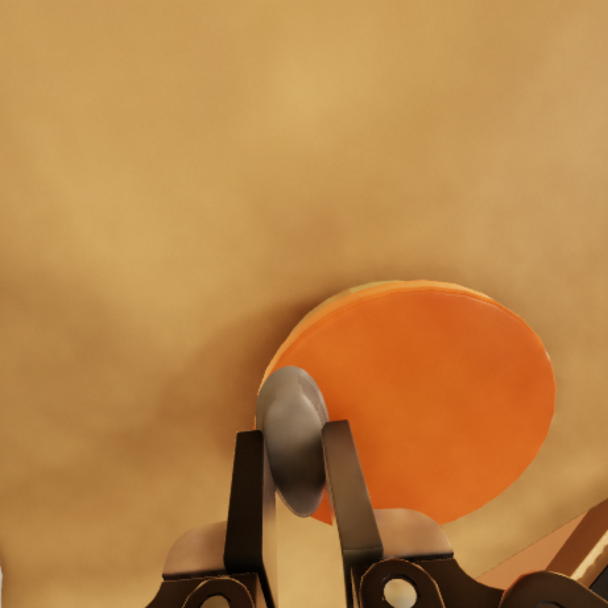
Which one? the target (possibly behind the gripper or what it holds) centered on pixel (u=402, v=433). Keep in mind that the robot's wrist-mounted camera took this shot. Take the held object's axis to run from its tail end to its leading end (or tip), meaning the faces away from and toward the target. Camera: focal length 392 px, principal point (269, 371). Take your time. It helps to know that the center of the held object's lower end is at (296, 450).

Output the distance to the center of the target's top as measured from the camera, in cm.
11.0 cm

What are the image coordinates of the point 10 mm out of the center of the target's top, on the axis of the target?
(414, 458)

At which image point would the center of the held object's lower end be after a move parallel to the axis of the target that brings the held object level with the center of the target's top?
(296, 445)

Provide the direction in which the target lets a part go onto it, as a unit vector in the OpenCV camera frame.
[0.01, -0.46, 0.89]

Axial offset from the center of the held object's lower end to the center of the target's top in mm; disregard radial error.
2 mm

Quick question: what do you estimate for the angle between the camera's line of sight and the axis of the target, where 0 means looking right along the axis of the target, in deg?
40°

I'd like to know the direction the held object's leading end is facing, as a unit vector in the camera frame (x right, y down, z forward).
[0.01, -0.47, 0.88]
